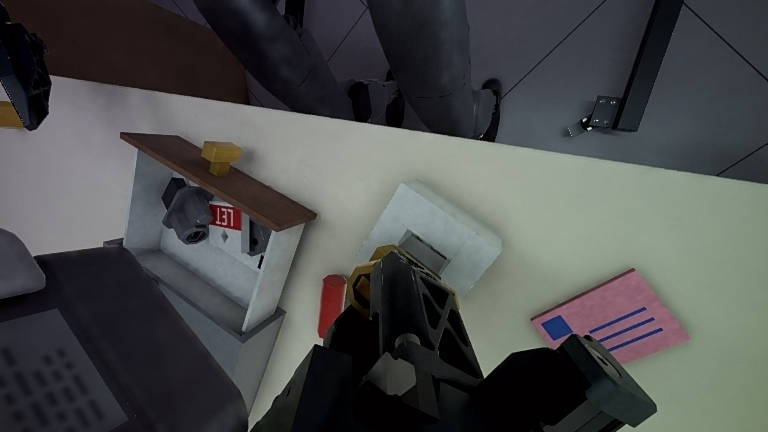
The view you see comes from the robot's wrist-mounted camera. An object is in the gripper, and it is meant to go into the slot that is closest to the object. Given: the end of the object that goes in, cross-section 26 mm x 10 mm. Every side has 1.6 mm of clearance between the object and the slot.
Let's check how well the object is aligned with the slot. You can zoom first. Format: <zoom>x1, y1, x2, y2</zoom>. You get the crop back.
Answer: <zoom>320, 210, 500, 390</zoom>
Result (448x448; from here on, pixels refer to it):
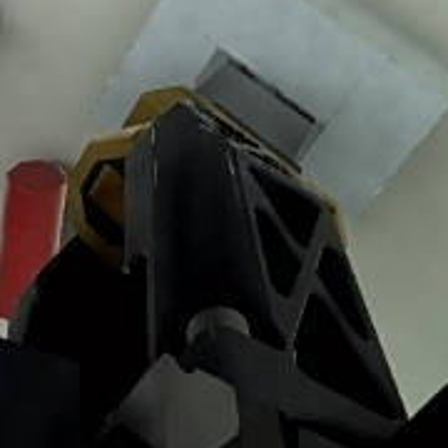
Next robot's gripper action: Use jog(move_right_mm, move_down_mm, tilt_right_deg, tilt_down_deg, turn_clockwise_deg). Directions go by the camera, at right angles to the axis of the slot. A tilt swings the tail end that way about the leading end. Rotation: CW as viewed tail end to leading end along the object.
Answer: jog(0.0, -8.2, 8, 10, 3)
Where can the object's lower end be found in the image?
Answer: (248, 150)
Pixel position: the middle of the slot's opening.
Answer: (254, 108)
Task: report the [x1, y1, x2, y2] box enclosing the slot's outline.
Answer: [188, 48, 325, 170]
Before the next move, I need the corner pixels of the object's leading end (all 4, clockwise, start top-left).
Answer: (215, 99), (305, 169), (282, 204), (194, 133)
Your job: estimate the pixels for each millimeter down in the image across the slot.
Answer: 4.1
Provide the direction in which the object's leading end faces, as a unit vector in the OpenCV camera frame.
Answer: [0.47, 0.01, 0.88]
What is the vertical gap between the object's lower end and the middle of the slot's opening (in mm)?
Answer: 5.9
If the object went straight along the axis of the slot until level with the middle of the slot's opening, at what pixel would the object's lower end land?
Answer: (254, 142)
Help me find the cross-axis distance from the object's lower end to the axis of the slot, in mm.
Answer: 8.2
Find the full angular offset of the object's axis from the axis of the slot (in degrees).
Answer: 13
